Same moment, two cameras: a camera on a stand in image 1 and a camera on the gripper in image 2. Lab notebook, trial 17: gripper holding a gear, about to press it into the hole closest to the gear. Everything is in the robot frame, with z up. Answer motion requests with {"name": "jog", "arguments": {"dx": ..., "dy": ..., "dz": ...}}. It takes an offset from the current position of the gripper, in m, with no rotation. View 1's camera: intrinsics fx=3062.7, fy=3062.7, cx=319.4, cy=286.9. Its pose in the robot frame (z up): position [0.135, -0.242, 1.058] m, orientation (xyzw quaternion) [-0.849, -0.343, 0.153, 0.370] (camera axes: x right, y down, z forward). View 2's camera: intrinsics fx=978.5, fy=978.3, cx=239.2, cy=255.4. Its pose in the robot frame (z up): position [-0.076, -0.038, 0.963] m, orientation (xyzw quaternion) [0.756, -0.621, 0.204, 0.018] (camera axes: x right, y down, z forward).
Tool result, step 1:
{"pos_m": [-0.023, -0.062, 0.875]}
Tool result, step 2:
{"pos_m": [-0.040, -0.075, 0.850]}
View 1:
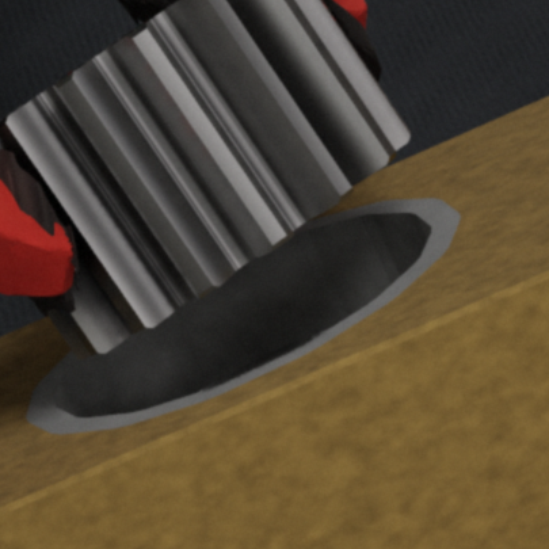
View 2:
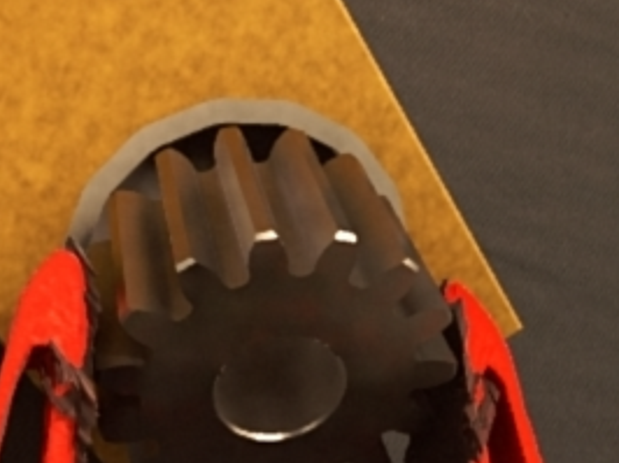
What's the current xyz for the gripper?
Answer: [-0.040, -0.075, 0.850]

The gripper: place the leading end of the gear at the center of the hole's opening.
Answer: {"name": "jog", "arguments": {"dx": 0.001, "dy": -0.002, "dz": -0.007}}

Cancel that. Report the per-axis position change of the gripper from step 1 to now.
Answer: [-0.017, -0.013, -0.025]
